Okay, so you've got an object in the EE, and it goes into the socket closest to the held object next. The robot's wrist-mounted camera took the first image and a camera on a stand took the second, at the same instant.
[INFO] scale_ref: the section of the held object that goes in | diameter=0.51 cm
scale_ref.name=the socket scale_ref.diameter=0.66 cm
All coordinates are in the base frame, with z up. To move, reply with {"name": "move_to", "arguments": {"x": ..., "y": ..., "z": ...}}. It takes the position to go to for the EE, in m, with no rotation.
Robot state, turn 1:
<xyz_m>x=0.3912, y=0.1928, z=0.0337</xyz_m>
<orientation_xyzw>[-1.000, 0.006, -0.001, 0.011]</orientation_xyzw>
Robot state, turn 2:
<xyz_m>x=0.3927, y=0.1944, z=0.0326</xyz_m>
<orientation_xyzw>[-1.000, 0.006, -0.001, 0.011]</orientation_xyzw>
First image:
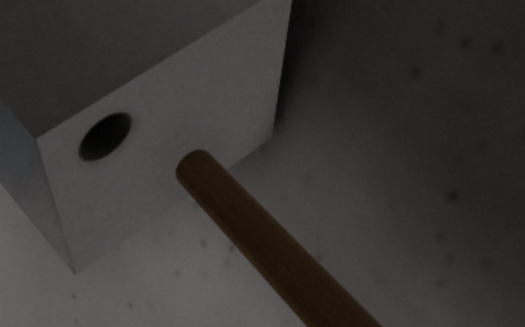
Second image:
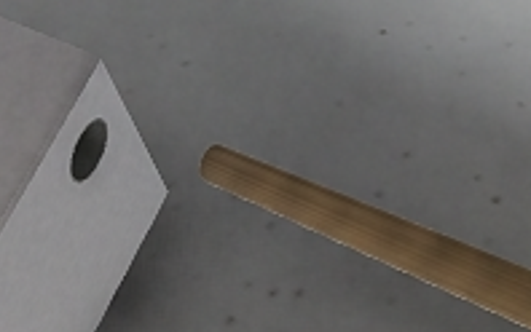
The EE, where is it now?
x=0.3927, y=0.1944, z=0.0326
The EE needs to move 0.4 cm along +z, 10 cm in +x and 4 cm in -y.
{"name": "move_to", "arguments": {"x": 0.4927, "y": 0.1544, "z": 0.0366}}
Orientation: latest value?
[-1.000, 0.006, -0.001, 0.011]
